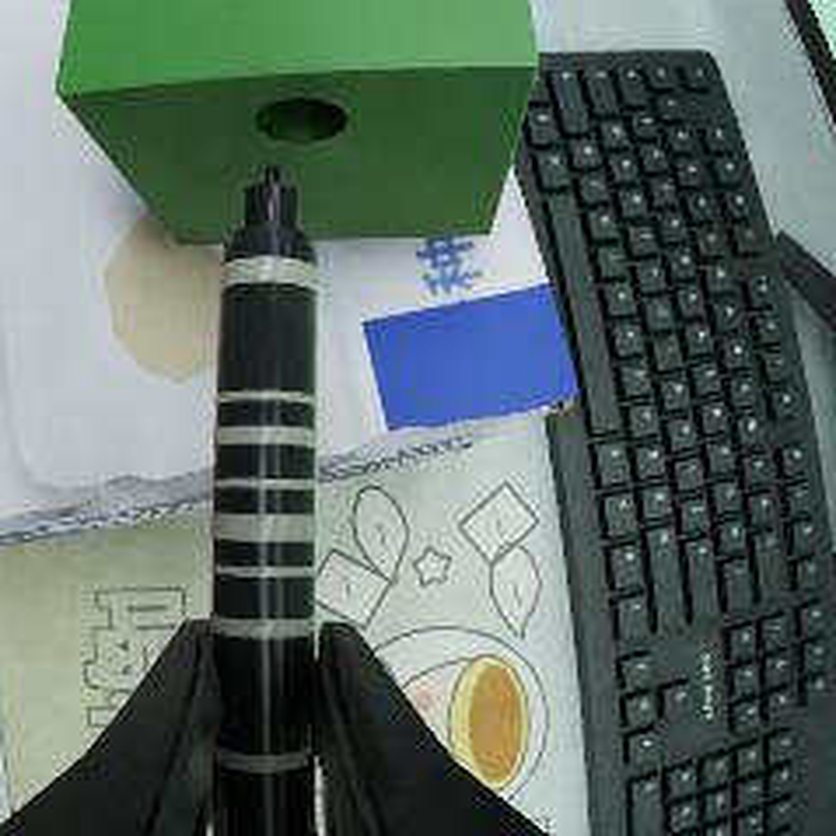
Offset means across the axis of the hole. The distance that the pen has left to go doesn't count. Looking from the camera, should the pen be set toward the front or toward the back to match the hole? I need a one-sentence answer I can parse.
It should be set toward the back.
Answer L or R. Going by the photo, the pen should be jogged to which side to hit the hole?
R
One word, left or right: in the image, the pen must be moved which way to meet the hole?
right
